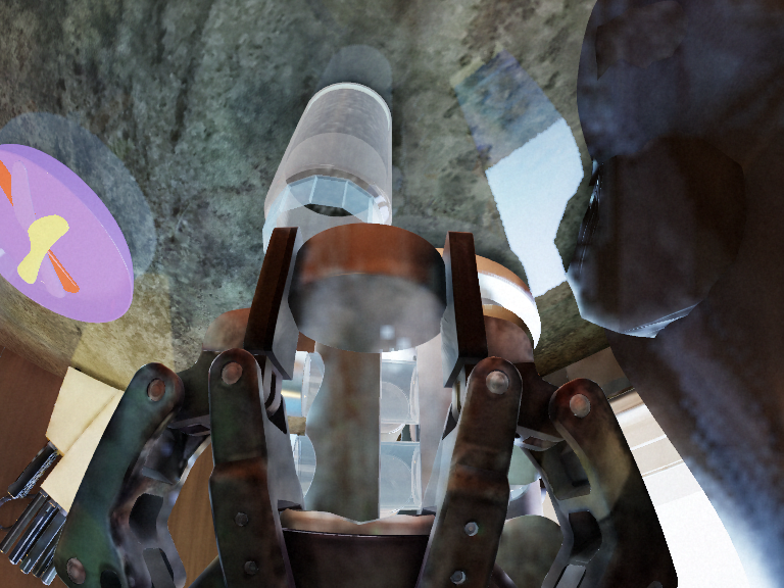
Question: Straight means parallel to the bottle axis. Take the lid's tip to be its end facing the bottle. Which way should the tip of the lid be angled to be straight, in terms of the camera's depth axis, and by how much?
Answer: Away from the camera, 6°
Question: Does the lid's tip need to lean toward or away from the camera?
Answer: It needs to lean away from the camera.
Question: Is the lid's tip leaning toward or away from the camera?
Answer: It's leaning toward the camera.
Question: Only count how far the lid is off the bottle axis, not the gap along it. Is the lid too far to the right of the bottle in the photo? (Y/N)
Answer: Y
